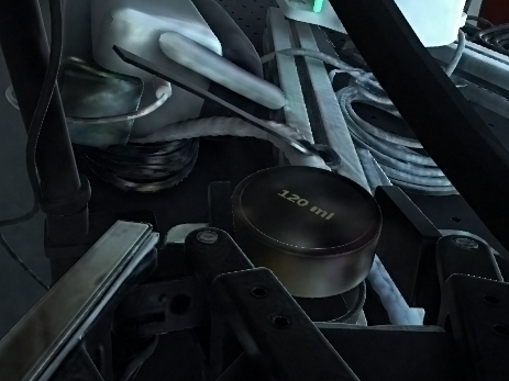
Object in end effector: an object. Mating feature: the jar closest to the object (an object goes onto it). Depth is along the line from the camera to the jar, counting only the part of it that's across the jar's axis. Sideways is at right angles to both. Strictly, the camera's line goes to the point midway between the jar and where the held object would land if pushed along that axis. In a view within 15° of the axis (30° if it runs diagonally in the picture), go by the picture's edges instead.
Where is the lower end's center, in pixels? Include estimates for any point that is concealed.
(299,243)
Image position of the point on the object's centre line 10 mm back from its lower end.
(303,219)
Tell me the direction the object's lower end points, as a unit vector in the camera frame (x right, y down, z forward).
[-0.01, 0.88, 0.47]
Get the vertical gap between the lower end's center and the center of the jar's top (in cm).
1.50
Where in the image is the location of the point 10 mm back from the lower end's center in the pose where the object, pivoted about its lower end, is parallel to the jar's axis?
(305,221)
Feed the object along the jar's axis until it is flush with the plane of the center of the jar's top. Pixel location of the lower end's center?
(290,275)
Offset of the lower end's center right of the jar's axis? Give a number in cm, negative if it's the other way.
-0.34
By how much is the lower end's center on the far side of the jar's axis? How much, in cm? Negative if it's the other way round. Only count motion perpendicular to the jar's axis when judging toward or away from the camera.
-0.33
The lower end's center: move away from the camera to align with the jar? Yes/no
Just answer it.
yes
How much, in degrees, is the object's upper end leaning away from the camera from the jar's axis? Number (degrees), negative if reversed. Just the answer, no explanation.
1
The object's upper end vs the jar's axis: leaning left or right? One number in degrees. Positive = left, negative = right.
5
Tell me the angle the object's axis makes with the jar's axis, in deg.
5
